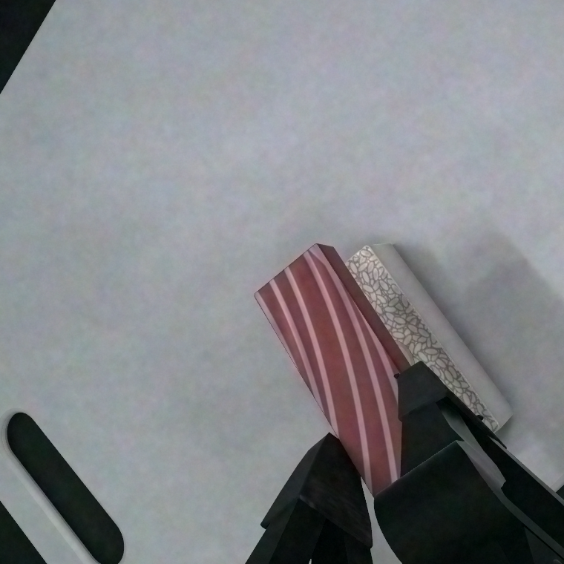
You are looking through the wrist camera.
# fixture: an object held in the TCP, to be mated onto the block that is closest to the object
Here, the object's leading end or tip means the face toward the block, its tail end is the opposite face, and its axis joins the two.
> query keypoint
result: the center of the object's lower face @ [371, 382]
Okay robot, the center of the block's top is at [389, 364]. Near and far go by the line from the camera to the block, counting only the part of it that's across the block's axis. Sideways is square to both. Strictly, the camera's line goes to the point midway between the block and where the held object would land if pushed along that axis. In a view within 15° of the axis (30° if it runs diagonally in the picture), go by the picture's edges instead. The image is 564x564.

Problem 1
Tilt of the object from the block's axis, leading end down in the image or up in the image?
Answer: Down

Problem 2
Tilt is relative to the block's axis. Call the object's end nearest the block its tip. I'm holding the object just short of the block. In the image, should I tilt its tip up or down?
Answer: Up

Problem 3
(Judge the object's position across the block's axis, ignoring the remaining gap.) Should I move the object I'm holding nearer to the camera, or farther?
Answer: I should move it farther.

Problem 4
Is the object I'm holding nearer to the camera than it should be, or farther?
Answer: It's nearer than it should be.

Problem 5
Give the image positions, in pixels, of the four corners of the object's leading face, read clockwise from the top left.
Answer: [270, 295], [331, 242], [490, 484], [415, 535]

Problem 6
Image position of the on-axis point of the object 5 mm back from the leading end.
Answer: [363, 383]

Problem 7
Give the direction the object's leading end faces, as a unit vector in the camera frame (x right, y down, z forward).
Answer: [0.45, 0.10, 0.89]

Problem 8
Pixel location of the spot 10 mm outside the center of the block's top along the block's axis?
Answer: [378, 370]

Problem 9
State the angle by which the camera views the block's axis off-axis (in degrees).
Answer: 23 degrees

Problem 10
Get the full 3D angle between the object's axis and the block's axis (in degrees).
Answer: 9 degrees
